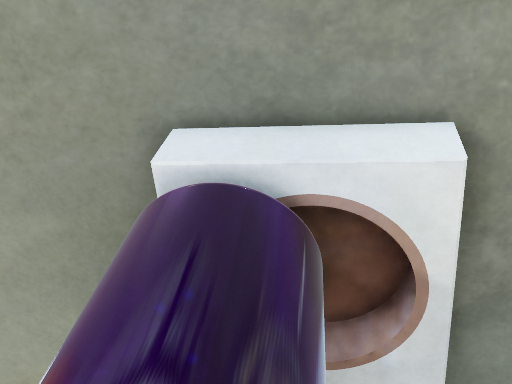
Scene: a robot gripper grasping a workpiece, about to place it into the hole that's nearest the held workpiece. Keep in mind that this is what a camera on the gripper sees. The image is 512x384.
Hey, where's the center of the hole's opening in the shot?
(314, 290)
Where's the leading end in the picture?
(225, 259)
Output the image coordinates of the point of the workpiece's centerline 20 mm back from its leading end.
(215, 299)
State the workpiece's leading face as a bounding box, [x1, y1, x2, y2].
[134, 180, 320, 325]
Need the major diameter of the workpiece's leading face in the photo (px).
189 px
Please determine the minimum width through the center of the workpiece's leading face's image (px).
142 px
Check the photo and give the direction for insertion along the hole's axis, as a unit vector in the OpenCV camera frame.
[0.15, -0.49, 0.86]
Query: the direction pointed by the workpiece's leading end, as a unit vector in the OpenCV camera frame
[0.12, -0.56, 0.82]
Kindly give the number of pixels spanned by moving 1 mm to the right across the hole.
2.8
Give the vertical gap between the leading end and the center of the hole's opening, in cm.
0.3 cm
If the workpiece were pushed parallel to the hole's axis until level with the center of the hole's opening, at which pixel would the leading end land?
(227, 253)
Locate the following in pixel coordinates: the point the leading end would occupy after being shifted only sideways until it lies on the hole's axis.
(314, 296)
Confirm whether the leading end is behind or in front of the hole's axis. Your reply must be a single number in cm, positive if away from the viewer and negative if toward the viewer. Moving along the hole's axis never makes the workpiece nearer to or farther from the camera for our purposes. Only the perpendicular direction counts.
-0.8
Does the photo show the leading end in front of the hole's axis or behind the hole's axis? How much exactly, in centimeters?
in front, 0.8 cm
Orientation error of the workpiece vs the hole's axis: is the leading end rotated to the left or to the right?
left
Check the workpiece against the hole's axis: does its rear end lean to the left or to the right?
right
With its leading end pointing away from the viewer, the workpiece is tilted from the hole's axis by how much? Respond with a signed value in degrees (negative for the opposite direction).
-4.4
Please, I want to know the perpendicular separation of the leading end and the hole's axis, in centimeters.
3.4 cm
